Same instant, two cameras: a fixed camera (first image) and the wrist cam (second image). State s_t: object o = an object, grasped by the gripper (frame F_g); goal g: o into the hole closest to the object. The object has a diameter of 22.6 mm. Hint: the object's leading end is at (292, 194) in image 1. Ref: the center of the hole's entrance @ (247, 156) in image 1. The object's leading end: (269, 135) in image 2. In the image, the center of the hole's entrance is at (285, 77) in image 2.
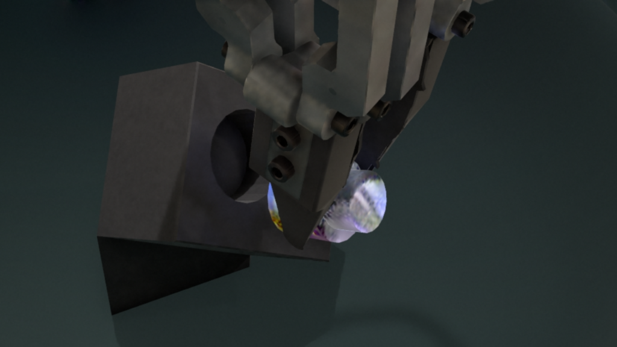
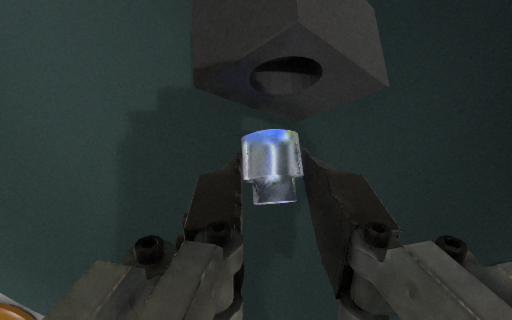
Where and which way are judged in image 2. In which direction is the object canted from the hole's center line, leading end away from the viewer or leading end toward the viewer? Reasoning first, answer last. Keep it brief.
Leading end at (269, 135)
20 mm back along its center line: (273, 186)
If it were straight, that would be at (274, 185)
The difference has a component of 0.8 px away from the viewer
At about 0.49 px/mm, that's 0.8 / 0.49 = 1.6 mm
Its tail end leans asin(1.6 / 20) = 5° that way, so its leading end points toward the viewer
=> Toward
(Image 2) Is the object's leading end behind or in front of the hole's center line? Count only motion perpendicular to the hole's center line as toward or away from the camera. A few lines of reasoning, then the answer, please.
Image 2: leading end at (269, 135), hole at (285, 77)
Image 1: leading end at (292, 194), hole at (247, 156)
Let g be the gap along the axis, d the offset away from image 2's camera, and s the offset to the right in image 2
s ≈ -8.2 mm
In image 2 it looks 20.7 mm out along the axis: 0.88 g + 0.48 d + 0.02 s = 20.7
In image 1 it looks 11.3 mm across the axis (down is positive): 0.78 d - 0.63 s = 11.3
Solving: g = 19.4 mm, d = 7.9 mm
=> Behind
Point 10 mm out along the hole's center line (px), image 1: (270, 154)
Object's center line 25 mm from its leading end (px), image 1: (365, 201)
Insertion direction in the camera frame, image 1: [-0.73, 0.02, 0.69]
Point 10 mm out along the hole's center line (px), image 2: (288, 101)
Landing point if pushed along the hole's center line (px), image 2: (265, 89)
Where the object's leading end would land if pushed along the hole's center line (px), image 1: (245, 194)
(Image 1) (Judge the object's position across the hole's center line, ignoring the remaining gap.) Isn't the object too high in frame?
No
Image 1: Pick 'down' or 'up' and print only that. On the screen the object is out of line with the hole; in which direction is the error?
down
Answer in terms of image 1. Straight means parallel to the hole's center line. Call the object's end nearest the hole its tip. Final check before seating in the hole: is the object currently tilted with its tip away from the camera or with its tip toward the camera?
It is tilted with its tip 3° toward the camera.
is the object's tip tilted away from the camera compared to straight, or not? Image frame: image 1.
no
